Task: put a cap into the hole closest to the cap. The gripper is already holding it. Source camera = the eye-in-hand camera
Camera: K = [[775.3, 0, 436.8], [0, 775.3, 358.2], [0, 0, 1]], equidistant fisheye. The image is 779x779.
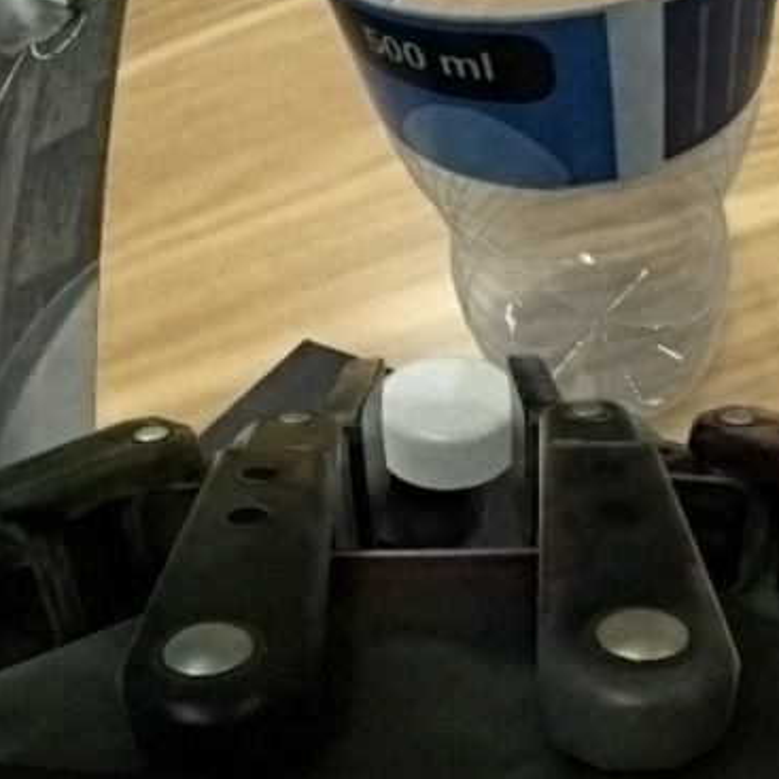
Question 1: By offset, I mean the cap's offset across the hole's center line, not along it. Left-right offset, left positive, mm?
-3.5 mm
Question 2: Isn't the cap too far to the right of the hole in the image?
Yes
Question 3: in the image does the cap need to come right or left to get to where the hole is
left
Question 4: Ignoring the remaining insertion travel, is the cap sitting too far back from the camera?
Yes.
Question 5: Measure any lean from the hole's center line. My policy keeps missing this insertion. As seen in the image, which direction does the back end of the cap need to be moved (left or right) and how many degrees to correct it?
Right, 10 degrees
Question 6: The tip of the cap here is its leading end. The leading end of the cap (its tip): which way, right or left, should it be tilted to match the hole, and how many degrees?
Left, 10°
